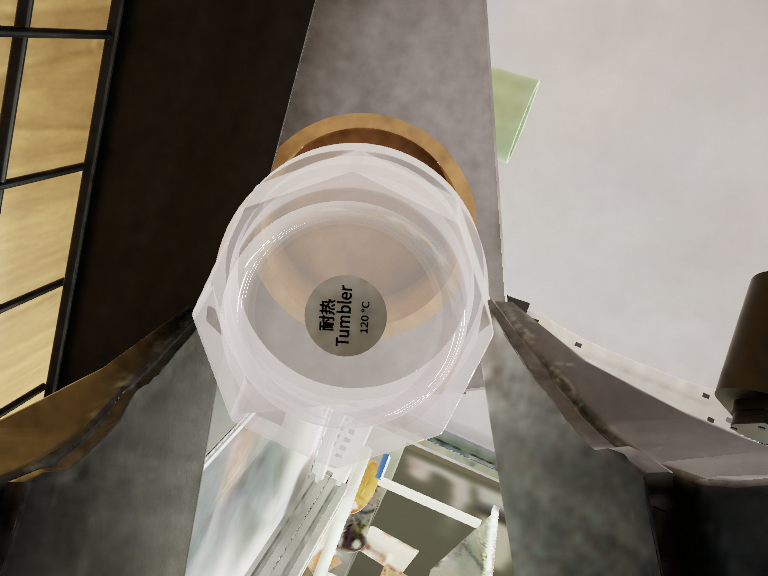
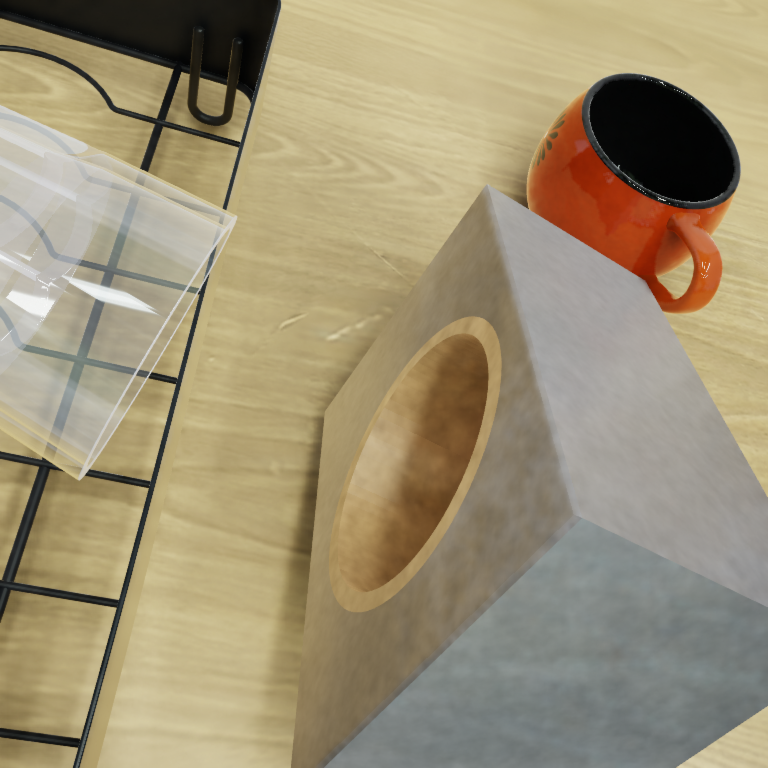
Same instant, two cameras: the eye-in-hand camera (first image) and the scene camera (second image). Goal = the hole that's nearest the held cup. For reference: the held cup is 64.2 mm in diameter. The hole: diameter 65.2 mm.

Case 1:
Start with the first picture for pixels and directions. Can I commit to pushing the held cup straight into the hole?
No. Swing the held cup's tail end 7° toward the bottom of the picture, pivoting on its leading end. Shift the held cup 0.7 mm to the right and 0.5 mm toward the top of the picture. Then push it straight in.
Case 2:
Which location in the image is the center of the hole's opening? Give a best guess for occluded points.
(362, 230)
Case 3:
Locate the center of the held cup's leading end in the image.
(354, 273)
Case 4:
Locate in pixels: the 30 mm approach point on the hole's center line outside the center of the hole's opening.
(360, 248)
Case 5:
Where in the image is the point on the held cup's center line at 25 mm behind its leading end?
(352, 286)
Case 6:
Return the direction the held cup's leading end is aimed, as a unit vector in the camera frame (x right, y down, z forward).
[-0.01, -0.13, 0.99]
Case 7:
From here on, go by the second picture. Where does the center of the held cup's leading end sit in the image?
(160, 346)
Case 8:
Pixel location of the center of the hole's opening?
(406, 457)
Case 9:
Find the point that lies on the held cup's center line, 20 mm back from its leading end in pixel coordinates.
(74, 297)
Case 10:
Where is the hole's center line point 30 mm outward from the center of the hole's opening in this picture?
(293, 404)
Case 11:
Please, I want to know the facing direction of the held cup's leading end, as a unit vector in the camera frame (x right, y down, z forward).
[0.84, 0.50, 0.21]
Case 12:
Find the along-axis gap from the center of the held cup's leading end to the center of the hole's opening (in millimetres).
61.3 mm
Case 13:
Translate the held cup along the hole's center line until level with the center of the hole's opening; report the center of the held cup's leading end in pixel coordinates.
(404, 461)
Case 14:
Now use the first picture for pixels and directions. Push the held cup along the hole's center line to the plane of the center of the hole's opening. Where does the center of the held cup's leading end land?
(359, 231)
